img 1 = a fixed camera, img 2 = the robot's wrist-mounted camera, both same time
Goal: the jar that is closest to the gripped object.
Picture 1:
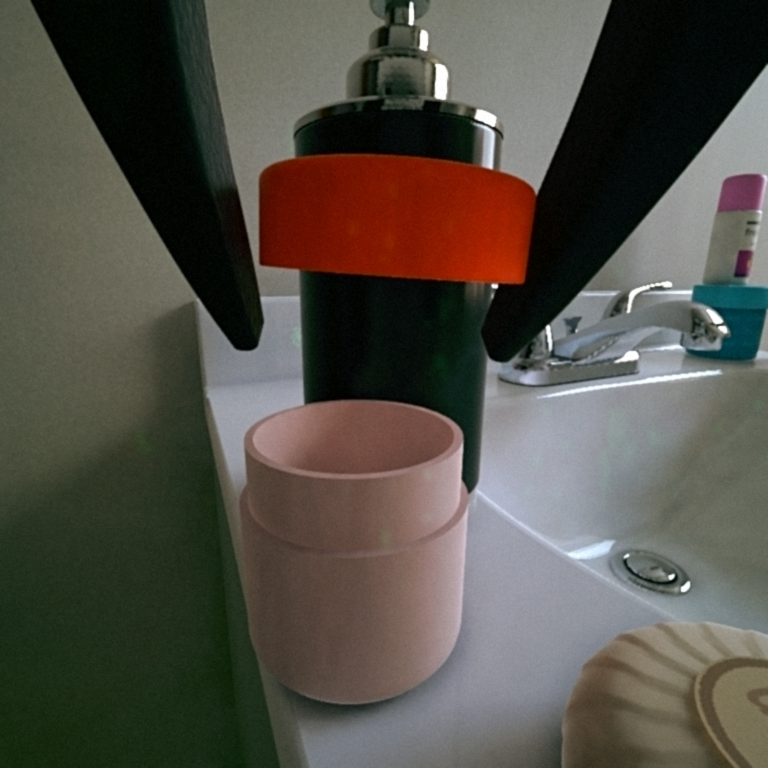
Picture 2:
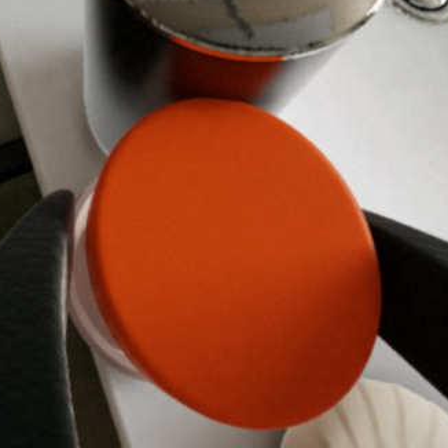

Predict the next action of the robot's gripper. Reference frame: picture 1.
Swing the gripped object's back end 3.2° to the left, pivoting on its leading end. Shift the gripped object 8.1 mm to the left. Then slide it straight on.
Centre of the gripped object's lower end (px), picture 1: (391, 274)
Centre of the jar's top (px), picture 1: (355, 430)
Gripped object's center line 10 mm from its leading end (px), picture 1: (395, 225)
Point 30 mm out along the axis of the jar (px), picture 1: (354, 301)
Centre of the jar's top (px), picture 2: (155, 257)
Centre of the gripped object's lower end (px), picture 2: (211, 247)
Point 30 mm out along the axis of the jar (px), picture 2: (169, 244)
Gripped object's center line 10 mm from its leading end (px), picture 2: (223, 242)
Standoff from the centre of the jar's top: 35.9 mm
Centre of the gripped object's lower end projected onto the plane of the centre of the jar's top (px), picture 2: (186, 262)
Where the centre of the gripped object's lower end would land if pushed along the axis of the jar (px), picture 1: (389, 431)
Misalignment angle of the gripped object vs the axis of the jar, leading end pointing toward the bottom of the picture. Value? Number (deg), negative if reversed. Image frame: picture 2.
-0.4
